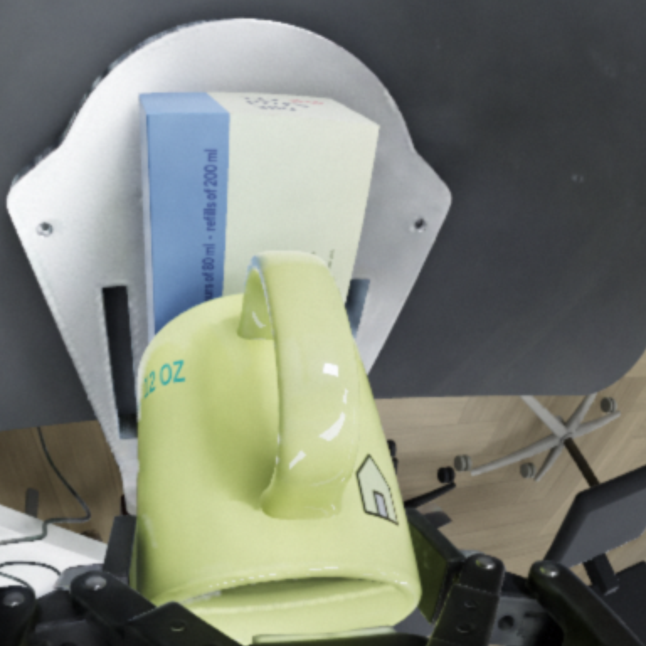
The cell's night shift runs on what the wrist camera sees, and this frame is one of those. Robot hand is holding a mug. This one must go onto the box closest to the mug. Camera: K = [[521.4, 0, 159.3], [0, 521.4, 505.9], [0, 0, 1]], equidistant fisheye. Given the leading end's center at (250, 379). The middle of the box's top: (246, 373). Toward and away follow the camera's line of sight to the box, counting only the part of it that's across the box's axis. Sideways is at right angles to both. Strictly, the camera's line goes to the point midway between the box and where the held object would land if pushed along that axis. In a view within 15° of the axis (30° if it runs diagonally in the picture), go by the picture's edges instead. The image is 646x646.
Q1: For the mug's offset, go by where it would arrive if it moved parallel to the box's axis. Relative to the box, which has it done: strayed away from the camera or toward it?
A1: toward
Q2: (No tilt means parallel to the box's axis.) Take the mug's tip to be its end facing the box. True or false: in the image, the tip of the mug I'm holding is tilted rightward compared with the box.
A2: True
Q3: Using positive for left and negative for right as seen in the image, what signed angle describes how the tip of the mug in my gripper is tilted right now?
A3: -7°
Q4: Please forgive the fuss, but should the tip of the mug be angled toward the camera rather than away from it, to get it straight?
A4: No
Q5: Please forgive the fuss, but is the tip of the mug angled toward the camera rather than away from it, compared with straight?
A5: Yes
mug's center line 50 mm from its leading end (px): (265, 491)
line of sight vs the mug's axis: 47°
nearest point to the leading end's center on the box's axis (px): (250, 386)
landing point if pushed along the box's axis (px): (245, 366)
